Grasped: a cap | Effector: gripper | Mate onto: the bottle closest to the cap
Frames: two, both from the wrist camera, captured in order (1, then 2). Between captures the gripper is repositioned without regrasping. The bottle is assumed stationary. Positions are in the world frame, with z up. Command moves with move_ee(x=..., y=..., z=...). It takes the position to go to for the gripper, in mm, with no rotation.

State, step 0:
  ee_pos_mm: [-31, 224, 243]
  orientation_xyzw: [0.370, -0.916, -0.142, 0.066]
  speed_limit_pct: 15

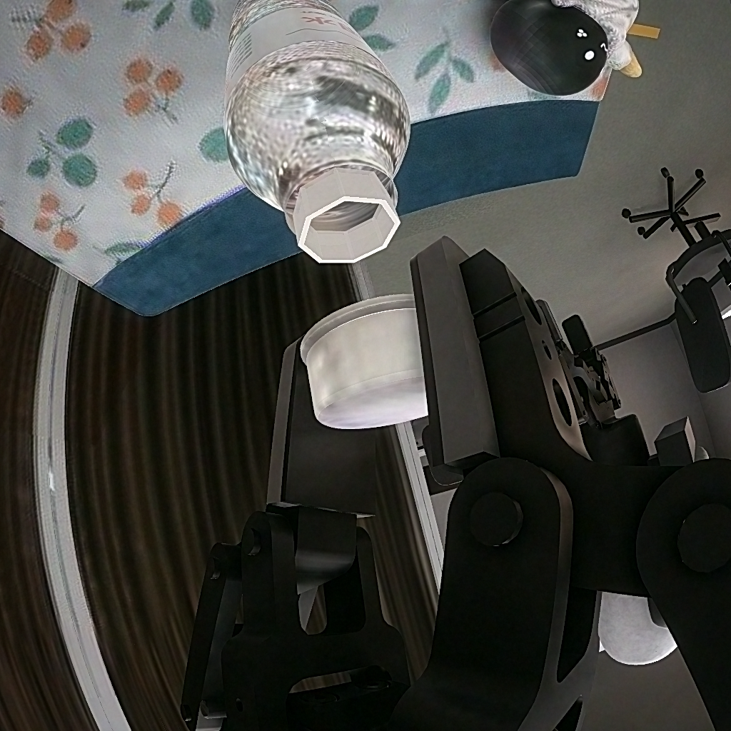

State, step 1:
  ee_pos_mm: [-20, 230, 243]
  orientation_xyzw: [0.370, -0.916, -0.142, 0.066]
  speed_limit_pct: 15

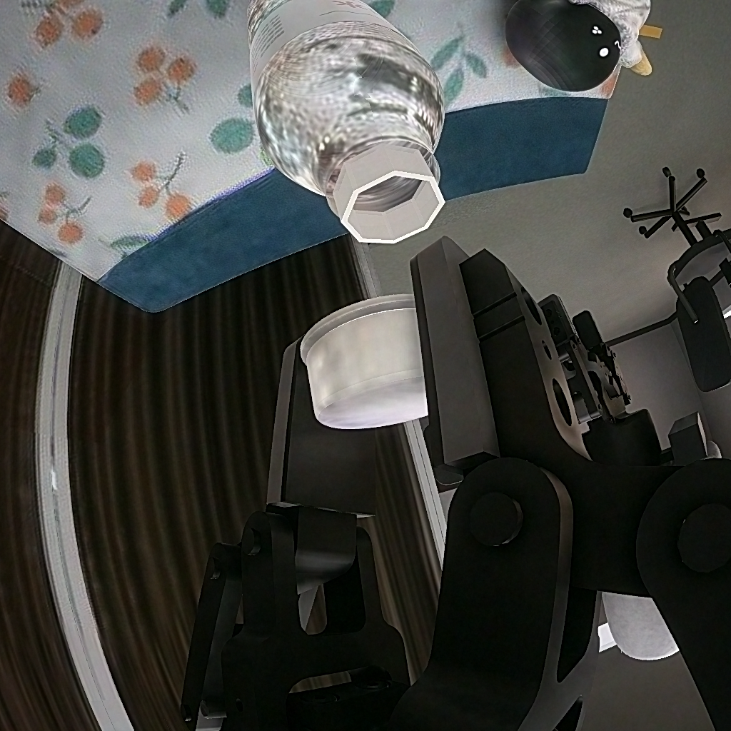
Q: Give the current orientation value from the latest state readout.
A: [0.370, -0.916, -0.142, 0.066]
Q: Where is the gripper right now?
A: [-20, 230, 243]
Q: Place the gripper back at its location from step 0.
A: move_ee(x=-31, y=224, z=243)
